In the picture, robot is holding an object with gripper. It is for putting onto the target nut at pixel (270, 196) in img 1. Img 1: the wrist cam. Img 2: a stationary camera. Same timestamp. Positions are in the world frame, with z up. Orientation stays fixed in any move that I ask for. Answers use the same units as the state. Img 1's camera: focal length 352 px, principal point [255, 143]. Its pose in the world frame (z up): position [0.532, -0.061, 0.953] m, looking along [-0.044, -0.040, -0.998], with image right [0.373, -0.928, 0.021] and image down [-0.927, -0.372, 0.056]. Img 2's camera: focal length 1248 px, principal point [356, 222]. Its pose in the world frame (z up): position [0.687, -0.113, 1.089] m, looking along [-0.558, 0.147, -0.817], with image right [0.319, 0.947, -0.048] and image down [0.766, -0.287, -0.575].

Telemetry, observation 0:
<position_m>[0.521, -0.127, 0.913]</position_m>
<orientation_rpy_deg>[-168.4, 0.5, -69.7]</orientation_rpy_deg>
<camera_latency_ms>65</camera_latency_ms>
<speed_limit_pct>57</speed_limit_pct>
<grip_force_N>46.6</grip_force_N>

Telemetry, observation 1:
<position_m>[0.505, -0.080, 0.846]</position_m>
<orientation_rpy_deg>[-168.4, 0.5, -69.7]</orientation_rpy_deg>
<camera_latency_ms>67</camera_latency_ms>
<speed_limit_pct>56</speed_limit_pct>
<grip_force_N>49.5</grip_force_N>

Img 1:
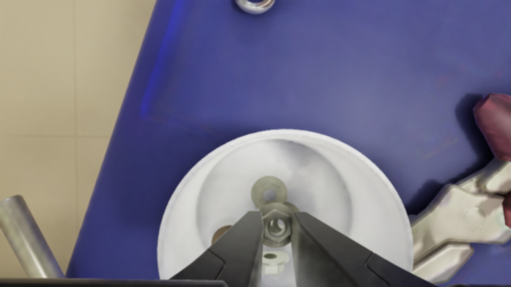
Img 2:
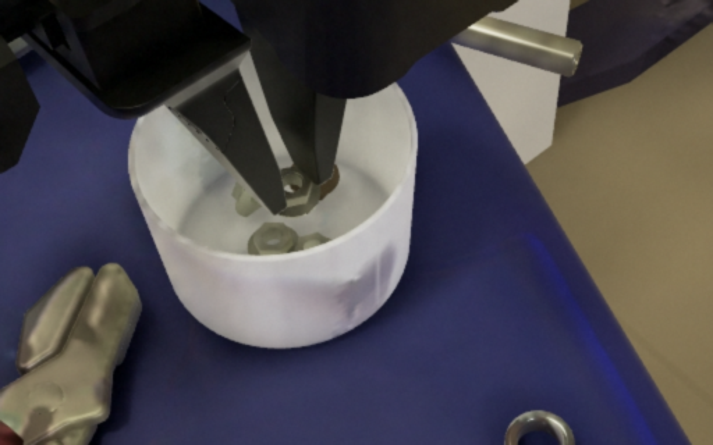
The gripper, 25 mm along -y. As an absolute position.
[0.505, -0.105, 0.846]
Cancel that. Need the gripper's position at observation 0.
[0.521, -0.127, 0.913]
